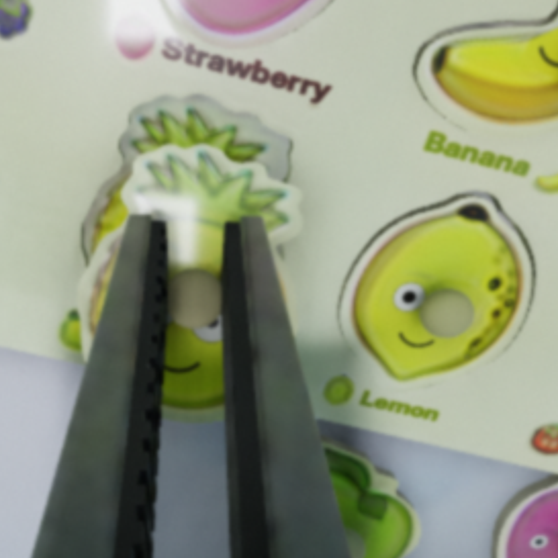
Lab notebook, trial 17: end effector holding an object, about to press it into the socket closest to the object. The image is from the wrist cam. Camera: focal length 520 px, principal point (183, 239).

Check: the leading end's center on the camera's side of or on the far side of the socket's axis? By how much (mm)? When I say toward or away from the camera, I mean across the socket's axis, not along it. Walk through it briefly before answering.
Leading end at (192, 283), socket at (189, 227)
Gap along the axis ≈ 14.3 mm
Pushed straight in, it lands at (191, 261)
Its miss has a component of 33.9 px away from the camera
Scale that way ≈ 3.73 px/mm
Offset = 33.9 / 3.73 = 9.1 mm
Answer: 9.1 mm to the far side
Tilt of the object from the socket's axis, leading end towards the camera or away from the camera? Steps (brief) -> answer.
If it were straight, the object would be seen about 23° from end-on
It's seen about 10° from end-on
Its back end leans 23 - 10 = 13° towards the camera, so its leading end points away from the camera
Answer: Away
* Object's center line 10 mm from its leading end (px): (192, 292)
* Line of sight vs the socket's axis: 17 degrees
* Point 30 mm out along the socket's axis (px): (191, 272)
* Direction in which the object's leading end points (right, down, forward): [0.01, -0.09, 1.00]
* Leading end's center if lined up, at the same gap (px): (190, 246)
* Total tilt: 13 degrees
